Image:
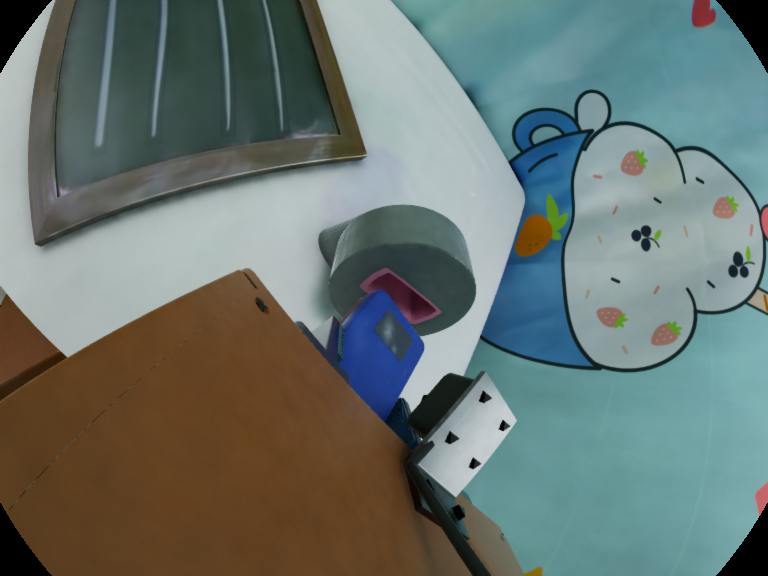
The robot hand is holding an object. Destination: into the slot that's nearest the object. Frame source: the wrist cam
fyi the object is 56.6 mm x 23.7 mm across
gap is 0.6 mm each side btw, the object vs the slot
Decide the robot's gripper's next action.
Swing the object's tail end 24° right and 12° away from the camera, pivoting on its leading end. Shift the object 0.49 cm right. Then push it straight in.

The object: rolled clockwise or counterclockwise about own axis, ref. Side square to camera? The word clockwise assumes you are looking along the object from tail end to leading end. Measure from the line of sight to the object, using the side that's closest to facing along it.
clockwise

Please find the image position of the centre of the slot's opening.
x=402, y=299

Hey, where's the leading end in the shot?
x=395, y=319

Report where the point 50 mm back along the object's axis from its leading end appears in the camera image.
x=359, y=371

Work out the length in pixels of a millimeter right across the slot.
1.4

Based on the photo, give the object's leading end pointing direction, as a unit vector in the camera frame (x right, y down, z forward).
[0.45, -0.55, 0.71]

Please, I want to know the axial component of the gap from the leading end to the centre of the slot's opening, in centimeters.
1.83 cm

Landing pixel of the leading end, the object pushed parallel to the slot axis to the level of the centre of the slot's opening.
x=395, y=299

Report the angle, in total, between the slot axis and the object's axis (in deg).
27°
